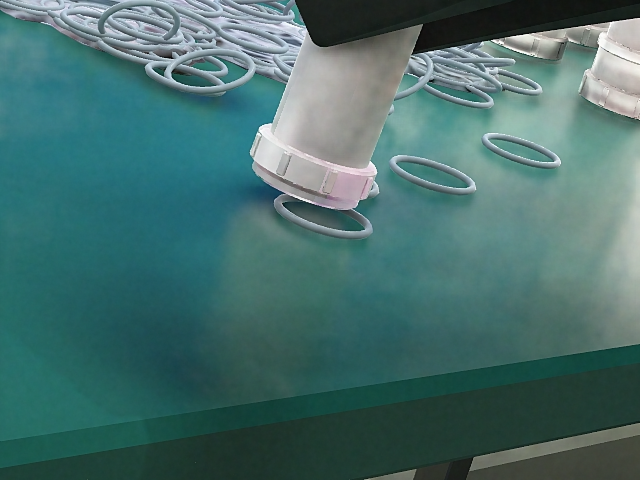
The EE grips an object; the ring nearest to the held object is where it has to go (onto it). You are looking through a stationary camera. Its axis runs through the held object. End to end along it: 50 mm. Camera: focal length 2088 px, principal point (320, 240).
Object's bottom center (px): (303, 188)
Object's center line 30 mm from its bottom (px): (348, 70)
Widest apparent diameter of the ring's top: 103 px
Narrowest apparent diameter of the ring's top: 29 px
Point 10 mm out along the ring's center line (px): (336, 173)
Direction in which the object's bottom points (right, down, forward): [-0.35, 0.91, 0.24]
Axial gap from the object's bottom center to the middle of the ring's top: 2.8 mm
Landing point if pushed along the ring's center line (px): (300, 198)
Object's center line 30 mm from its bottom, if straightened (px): (340, 69)
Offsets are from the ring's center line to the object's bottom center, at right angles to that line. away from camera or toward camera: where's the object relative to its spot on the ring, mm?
away from camera, 5.3 mm
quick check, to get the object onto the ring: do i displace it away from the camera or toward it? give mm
toward the camera, 5.3 mm
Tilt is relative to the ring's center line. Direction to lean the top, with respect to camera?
Toward the camera.
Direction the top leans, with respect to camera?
Away from the camera.
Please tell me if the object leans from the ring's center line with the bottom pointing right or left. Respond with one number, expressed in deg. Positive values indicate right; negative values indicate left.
-4
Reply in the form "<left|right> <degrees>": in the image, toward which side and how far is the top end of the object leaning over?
right 4
